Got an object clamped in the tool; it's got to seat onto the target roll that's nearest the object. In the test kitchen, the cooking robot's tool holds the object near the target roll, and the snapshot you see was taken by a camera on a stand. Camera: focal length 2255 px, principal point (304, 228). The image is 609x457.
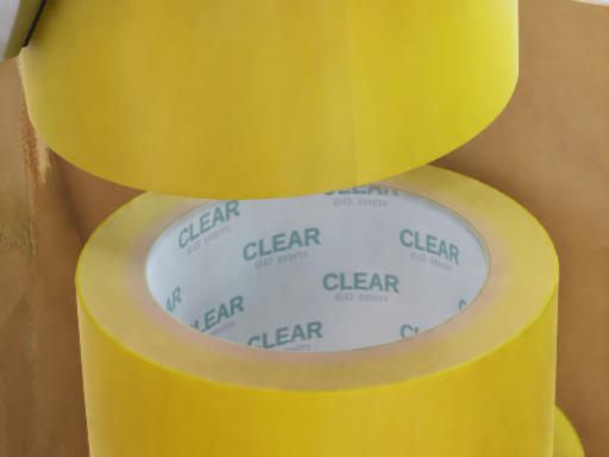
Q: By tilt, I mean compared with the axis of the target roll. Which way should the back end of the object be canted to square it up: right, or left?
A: It should be canted right.

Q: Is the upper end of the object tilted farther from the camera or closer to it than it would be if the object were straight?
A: closer

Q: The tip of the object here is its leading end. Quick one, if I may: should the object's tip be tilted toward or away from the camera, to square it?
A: Toward

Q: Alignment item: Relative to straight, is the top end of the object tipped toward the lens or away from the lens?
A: The top end is tipped 2° toward the lens.

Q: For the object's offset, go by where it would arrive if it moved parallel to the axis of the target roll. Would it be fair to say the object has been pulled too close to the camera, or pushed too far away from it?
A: pushed

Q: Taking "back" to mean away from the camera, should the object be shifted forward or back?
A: forward

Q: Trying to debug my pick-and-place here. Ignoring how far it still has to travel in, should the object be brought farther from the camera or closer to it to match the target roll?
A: Closer

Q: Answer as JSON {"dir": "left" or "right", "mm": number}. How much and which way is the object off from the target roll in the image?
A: {"dir": "left", "mm": 9}
